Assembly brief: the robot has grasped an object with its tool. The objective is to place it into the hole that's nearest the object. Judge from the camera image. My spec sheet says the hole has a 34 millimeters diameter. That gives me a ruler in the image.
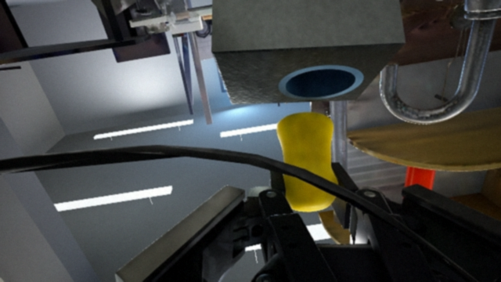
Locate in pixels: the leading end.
x=303, y=123
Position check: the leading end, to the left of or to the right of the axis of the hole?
Left
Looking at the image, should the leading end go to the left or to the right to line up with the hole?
Right
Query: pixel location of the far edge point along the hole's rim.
x=318, y=96
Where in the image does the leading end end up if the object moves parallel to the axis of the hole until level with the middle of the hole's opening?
x=302, y=105
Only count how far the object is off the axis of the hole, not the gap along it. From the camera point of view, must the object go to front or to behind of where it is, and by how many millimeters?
To front, 29 mm
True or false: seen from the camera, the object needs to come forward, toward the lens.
True
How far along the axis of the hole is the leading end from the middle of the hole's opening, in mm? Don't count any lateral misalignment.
11 mm
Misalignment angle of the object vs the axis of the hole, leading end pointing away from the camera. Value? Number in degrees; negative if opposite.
9
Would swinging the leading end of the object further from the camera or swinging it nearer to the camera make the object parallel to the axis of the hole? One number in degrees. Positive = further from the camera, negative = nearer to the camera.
-9
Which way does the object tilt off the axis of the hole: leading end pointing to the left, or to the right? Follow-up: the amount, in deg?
1° left
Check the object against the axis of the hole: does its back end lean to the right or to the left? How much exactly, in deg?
1° right
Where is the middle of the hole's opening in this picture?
x=319, y=84
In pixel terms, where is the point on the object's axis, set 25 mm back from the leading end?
x=306, y=163
